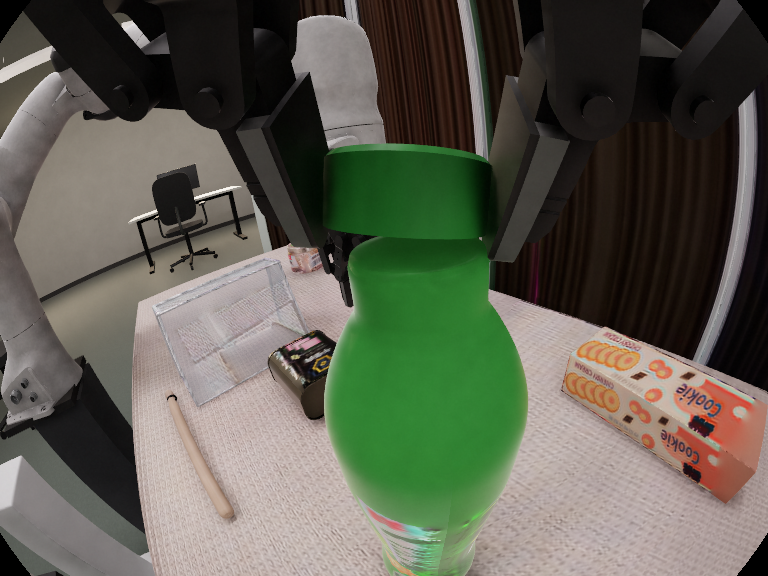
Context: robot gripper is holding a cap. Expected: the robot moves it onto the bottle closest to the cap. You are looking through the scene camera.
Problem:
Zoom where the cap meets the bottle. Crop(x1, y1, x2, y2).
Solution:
crop(250, 90, 540, 380)
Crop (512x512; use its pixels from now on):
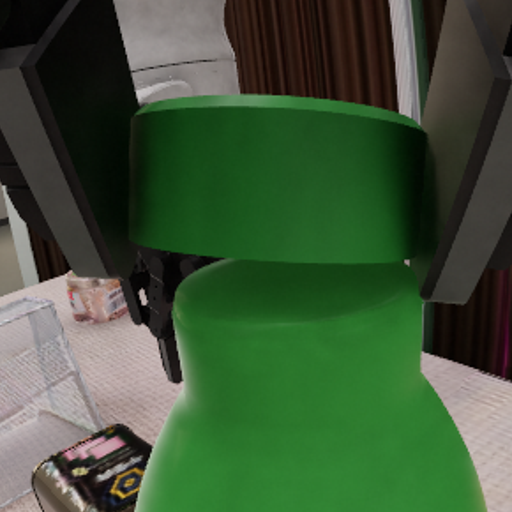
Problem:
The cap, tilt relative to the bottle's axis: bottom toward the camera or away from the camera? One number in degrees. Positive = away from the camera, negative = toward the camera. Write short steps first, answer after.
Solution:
If it were straight, the cap would be seen about 75° from end-on
It's seen about 83° from end-on
Its upper end leans 83 - 75 = 8° away from the camera, so its bottom points toward the camera
=> -8
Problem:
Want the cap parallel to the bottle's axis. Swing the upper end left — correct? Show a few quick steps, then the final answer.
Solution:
Bottom at x=273, y=239
10 mm back along its center line: x=276, y=167
If it were straight, that would be at x=266, y=168
The difference has a component of 10.3 px right
At about 7.36 px/mm, that's 10.3 / 7.36 = 1.4 mm
Its upper end leans asin(1.4 / 10) = 8° that way, so its bottom points left
=> yes
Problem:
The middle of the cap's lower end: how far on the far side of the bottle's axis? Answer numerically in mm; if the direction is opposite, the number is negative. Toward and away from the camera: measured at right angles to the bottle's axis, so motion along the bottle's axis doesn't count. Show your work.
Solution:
Bottom at x=273, y=239, bottle at x=295, y=278
Gap along the axis ≈ 4.5 mm
Pushed straight on, it lands at x=275, y=269
Its miss has a component of 10.8 px away from the camera
Scale that way ≈ 2.27 px/mm
Offset = 10.8 / 2.27 = 4.8 mm
=> 4.8
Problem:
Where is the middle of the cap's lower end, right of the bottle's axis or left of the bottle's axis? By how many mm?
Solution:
left, 2.6 mm
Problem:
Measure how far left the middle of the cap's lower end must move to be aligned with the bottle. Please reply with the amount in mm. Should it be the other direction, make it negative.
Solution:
-2.6
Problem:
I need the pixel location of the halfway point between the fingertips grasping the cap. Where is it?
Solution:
x=273, y=210
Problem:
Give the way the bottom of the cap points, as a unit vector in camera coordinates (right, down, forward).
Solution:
[-0.04, 0.95, 0.31]
